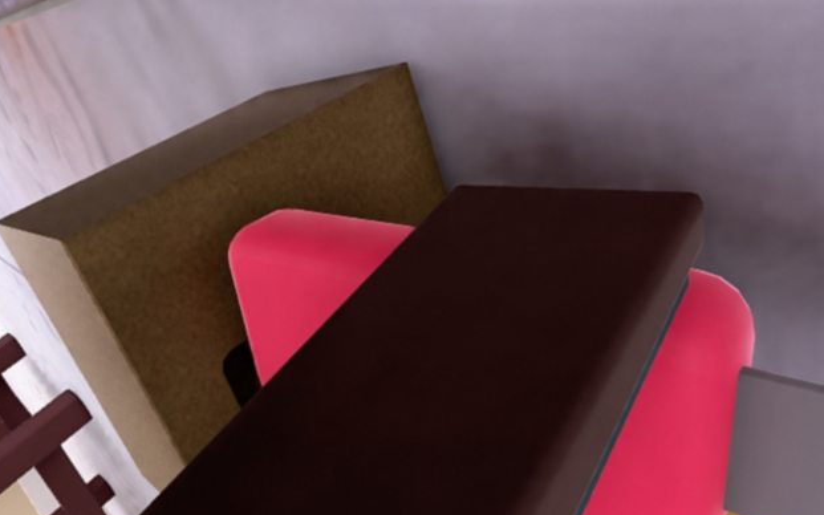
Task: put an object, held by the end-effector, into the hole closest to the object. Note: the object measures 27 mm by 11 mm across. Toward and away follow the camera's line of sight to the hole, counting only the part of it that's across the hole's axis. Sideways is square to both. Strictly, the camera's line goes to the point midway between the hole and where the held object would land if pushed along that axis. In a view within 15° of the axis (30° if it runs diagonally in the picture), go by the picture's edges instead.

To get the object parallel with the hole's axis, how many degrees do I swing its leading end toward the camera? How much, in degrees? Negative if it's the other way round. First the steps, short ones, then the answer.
If it were straight, the object would be seen about 31° from end-on
It's seen about 44° from end-on
Its tail end leans 44 - 31 = 13° away from the camera, so its leading end points toward the camera
Answer: -13
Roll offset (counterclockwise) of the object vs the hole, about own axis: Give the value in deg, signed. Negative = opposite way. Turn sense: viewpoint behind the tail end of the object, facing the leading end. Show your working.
Across its leading end, its midline runs from [246, 223] to [283, 377]
Matched to the hole, that would run from [239, 227] to [289, 373]
So it's rolled about 6° clockwise
Answer: -6
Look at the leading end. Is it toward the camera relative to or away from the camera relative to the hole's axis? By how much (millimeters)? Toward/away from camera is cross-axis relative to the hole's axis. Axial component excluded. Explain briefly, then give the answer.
Leading end at [265, 305], hole at [279, 408]
Gap along the axis ≈ 16.5 mm
Pushed straight in, it lands at [213, 290]
Its miss has a component of 106.3 px toward the camera
Scale that way ≈ 5.24 px/mm
Offset = 106.3 / 5.24 = 20.3 mm
Answer: toward, 20.3 mm
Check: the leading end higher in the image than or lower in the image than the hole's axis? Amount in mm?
higher, 13.8 mm
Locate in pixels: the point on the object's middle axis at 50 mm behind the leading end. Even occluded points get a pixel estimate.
[634, 412]
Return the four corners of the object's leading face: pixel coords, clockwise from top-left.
[216, 238], [274, 209], [307, 361], [258, 395]
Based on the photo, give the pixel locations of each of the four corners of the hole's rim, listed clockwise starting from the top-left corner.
[216, 359], [276, 319], [334, 451], [282, 492]
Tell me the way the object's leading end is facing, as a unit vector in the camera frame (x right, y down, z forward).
[-0.71, -0.21, 0.67]
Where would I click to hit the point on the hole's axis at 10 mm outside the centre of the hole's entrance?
[311, 424]
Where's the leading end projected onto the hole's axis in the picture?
[335, 436]
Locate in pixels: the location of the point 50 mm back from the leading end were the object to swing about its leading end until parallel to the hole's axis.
[576, 394]
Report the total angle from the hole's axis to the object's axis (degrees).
13°
